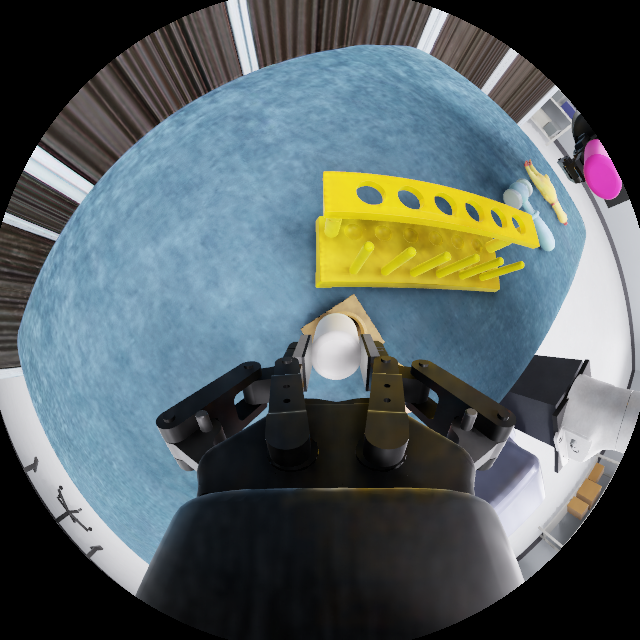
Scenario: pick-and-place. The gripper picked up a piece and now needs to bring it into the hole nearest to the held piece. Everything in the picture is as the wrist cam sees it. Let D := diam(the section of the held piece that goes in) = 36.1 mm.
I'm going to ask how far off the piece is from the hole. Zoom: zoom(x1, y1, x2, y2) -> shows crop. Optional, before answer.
zoom(270, 260, 390, 380)
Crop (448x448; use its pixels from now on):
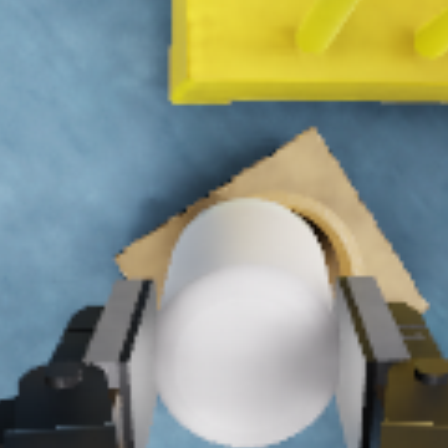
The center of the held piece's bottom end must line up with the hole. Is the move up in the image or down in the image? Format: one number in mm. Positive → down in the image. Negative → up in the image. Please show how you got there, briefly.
Leading end at x=247, y=275, hole at x=277, y=281
Gap along the axis ≈ 4.2 mm
Pushed straight in, it lands at x=245, y=274
Its miss has a component of 7.0 px up in the image
Scale that way ≈ 4.23 px/mm
Offset = 7.0 / 4.23 = 1.7 mm
Final answer: 1.7
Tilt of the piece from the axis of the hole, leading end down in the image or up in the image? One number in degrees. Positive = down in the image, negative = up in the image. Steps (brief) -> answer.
Leading end at x=247, y=275
50 mm back along its center line: x=250, y=345
If it were straight, that would be at x=274, y=283
The difference has a component of 63.1 px down in the image
At about 5.73 px/mm, that's 63.1 / 5.73 = 11.0 mm
Its rear end leans asin(11.0 / 50) = 13° that way, so its leading end points up in the image
Final answer: -13
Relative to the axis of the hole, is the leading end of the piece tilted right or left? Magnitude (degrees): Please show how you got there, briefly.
Leading end at x=247, y=275
50 mm back along its center line: x=250, y=345
If it were straight, that would be at x=274, y=283
The difference has a component of 23.0 px left
At about 5.71 px/mm, that's 23.0 / 5.71 = 4.0 mm
Its rear end leans asin(4.0 / 50) = 5° that way, so its leading end points right
Final answer: 5° right
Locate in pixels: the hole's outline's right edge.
x=353, y=280
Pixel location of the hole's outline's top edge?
x=277, y=203
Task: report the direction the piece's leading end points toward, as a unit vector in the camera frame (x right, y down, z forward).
[0.06, -0.19, 0.98]
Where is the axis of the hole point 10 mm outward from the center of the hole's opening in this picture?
x=283, y=283
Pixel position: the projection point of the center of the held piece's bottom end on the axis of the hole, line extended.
x=279, y=282
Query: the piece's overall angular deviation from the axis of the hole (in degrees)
14
